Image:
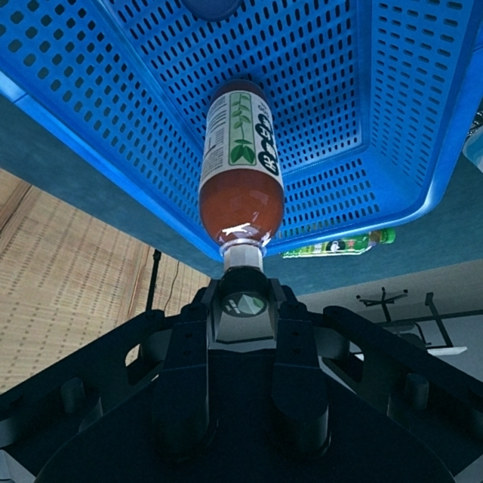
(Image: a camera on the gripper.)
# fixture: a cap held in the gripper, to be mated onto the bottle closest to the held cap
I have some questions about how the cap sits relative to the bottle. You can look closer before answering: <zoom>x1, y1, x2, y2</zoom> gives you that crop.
<zoom>180, 220, 280, 320</zoom>
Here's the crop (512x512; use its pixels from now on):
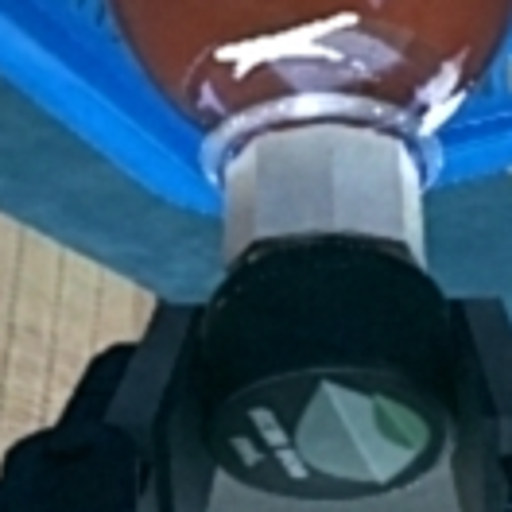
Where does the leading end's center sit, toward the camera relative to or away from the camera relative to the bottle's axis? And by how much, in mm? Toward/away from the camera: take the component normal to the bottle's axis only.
away, 3 mm
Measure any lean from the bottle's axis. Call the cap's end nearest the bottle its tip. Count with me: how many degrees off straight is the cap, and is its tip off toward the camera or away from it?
16 degrees, away from the camera.
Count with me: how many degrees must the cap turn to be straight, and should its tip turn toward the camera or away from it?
16 degrees, toward the camera.
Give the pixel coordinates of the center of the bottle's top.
(325, 271)
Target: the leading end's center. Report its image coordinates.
(327, 321)
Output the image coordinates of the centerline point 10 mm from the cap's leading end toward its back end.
(328, 389)
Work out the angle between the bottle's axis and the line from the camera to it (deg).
66°
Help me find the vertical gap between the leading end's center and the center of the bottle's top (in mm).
5 mm
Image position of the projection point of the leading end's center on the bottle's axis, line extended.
(326, 311)
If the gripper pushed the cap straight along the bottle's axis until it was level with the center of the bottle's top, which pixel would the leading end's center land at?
(326, 282)
